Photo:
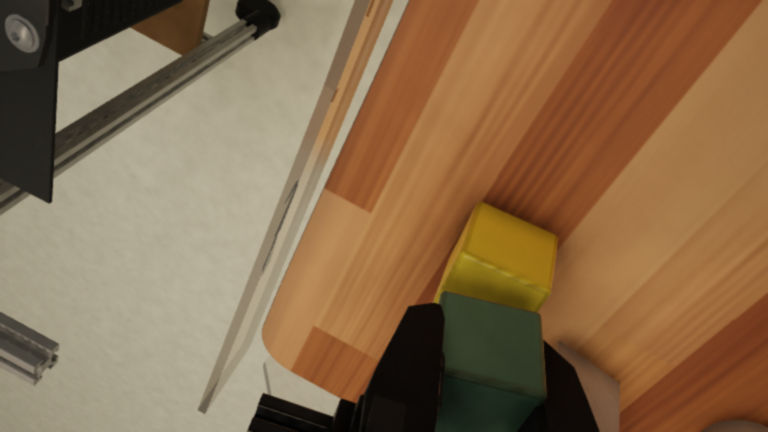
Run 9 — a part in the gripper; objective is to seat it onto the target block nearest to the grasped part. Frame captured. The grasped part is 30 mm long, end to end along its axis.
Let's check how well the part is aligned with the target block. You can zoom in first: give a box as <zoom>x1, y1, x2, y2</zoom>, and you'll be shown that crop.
<zoom>370, 172, 630, 432</zoom>
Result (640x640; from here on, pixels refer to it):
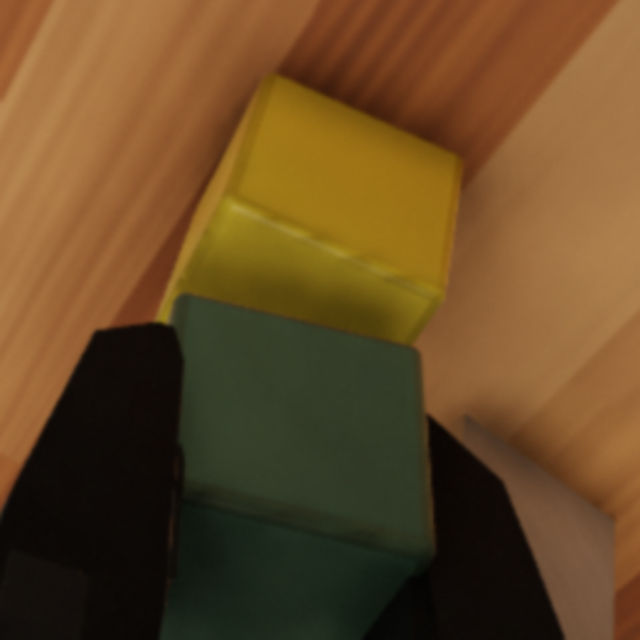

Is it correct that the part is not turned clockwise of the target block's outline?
Yes

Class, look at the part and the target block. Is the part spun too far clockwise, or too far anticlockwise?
anticlockwise

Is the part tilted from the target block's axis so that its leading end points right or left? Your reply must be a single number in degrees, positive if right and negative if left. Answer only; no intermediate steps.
-8

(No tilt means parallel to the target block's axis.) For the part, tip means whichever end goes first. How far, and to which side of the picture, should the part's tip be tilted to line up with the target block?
8° to the right

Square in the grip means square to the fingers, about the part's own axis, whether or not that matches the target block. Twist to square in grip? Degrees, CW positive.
+8°

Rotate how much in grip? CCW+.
-8°

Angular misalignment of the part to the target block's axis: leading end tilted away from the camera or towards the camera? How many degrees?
1° away

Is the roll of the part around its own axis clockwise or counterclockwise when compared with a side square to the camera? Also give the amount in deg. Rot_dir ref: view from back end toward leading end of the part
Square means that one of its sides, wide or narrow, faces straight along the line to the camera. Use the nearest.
12° clockwise
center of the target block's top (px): (288, 324)
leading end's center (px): (269, 400)
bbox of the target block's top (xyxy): [143, 195, 449, 443]
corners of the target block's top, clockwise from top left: (222, 195), (449, 298), (348, 443), (143, 348)
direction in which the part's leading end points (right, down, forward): [0.17, -0.56, 0.81]
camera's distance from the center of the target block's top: 19.2 cm
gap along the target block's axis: 14 mm
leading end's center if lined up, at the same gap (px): (267, 401)
